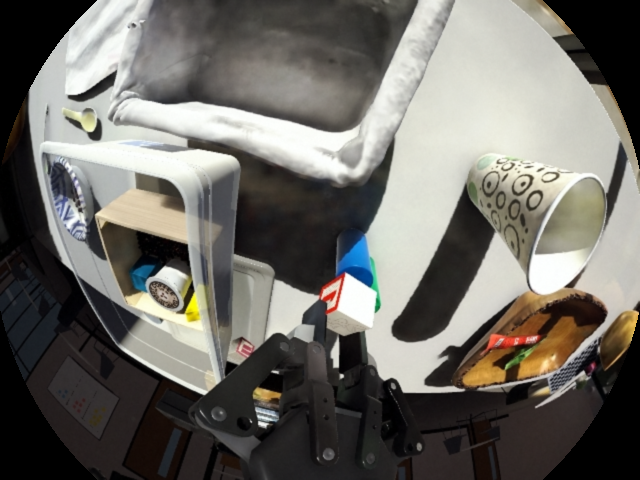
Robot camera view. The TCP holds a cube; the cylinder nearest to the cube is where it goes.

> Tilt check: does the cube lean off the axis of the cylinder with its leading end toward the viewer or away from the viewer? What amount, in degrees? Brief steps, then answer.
Leading end at (349, 289)
20 mm back along its center line: (344, 312)
If it were straight, that would be at (349, 309)
The difference has a component of 3.9 px away from the viewer
At about 0.95 px/mm, that's 3.9 / 0.95 = 4.1 mm
Its tail end leans asin(4.1 / 20) = 12° that way, so its leading end points toward the viewer
Answer: Toward, 12 degrees
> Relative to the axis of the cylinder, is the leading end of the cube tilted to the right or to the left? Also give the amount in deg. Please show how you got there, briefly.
Leading end at (349, 289)
20 mm back along its center line: (344, 312)
If it were straight, that would be at (349, 309)
The difference has a component of 5.2 px to the left
At about 1.44 px/mm, that's 5.2 / 1.44 = 3.6 mm
Its tail end leans asin(3.6 / 20) = 10° that way, so its leading end points to the right
Answer: Right, 10 degrees
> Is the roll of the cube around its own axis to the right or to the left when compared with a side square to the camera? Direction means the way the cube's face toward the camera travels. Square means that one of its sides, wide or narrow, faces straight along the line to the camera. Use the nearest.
Right
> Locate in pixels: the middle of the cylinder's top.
(354, 281)
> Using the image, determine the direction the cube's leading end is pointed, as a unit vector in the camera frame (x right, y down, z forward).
[0.25, -0.67, 0.70]
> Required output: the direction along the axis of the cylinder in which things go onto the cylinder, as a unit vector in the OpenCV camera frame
[0.10, -0.50, 0.86]
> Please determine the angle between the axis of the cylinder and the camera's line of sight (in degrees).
41 degrees
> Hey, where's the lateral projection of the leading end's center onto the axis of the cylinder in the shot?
(355, 287)
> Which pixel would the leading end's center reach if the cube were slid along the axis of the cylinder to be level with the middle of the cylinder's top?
(349, 283)
